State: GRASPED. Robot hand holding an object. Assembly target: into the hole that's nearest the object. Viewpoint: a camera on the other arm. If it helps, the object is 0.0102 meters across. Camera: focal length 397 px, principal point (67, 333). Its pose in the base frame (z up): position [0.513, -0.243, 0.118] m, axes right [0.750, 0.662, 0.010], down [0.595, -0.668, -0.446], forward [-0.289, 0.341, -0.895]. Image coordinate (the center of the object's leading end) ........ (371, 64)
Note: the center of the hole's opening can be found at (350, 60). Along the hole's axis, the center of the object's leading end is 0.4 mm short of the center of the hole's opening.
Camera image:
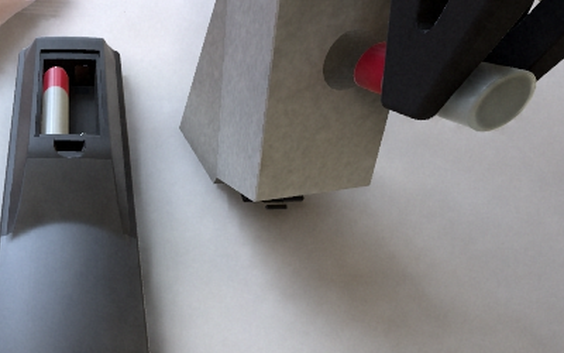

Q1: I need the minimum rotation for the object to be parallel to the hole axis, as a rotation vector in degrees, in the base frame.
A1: [-7, -6, 1]
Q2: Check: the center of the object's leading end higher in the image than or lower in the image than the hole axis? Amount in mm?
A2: 1.2 mm lower
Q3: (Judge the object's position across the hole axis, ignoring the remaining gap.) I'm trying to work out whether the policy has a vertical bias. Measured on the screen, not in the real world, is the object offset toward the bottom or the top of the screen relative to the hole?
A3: Bottom
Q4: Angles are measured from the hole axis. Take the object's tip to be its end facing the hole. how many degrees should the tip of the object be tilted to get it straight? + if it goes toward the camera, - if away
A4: +1.5°
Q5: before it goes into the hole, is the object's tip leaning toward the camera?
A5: no
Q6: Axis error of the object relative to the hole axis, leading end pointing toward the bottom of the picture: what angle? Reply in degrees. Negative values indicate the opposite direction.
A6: -9.0
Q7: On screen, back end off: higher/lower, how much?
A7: Lower, 9.0°
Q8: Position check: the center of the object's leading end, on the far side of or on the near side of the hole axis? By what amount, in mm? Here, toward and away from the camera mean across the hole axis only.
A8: 6.0 mm to the far side
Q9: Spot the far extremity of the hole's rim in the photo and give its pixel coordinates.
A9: (376, 58)
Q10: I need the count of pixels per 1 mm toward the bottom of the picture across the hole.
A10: 4.7
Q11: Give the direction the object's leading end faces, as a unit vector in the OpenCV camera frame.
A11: [0.01, -0.67, 0.75]
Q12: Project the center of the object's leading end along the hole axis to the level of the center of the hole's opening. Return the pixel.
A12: (370, 64)
